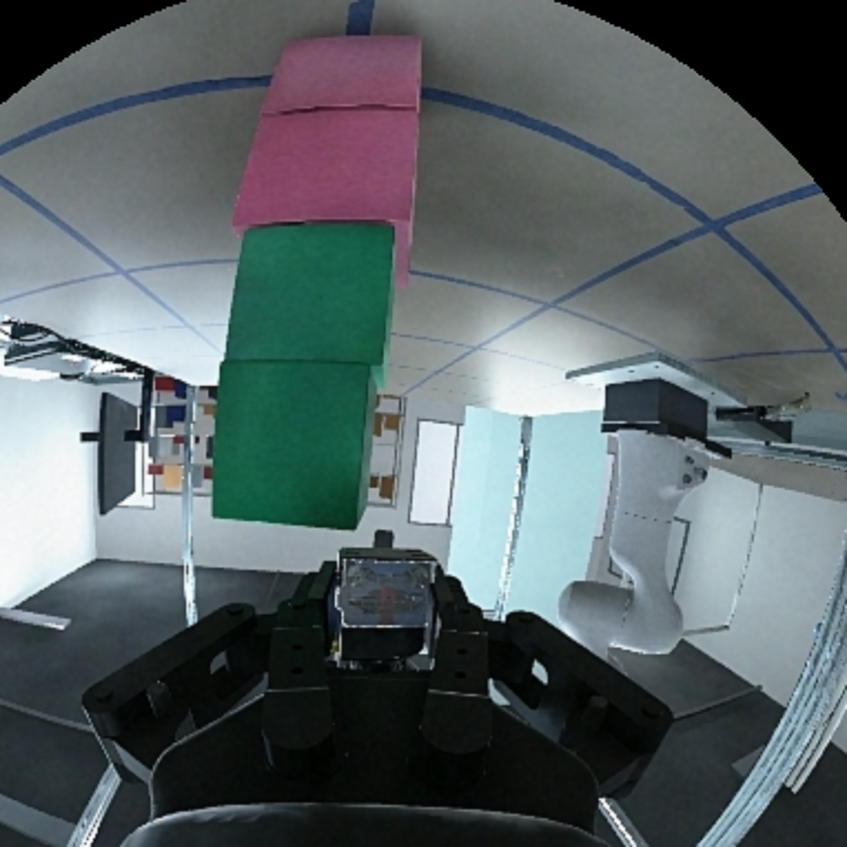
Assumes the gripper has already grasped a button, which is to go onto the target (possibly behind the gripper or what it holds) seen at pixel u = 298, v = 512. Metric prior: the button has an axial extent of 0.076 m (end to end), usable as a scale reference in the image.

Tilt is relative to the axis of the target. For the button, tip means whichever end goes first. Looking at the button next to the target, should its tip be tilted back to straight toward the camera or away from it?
Its tip should be tilted back toward the camera.

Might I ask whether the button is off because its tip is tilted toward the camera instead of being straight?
No

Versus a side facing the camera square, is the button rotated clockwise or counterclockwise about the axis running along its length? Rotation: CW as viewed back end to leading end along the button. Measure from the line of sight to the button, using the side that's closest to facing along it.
clockwise

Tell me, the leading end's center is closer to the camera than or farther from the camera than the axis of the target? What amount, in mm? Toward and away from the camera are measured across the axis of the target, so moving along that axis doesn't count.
Can't tell exactly from this view: somewhere between 8 mm closer and 9 mm farther. A closer look or another angle would help.

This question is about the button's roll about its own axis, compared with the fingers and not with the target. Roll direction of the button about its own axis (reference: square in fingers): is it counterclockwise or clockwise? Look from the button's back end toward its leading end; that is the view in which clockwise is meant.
clockwise

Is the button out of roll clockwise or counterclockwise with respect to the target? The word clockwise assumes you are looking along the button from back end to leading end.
clockwise

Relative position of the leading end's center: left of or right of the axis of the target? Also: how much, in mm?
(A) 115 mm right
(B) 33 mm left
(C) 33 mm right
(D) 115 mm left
C

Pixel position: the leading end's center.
[385, 552]

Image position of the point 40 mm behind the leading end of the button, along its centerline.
[380, 653]

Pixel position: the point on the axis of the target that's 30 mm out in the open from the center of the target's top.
[295, 589]

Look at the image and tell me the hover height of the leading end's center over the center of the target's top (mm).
12 mm

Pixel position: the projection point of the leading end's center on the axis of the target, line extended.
[296, 544]
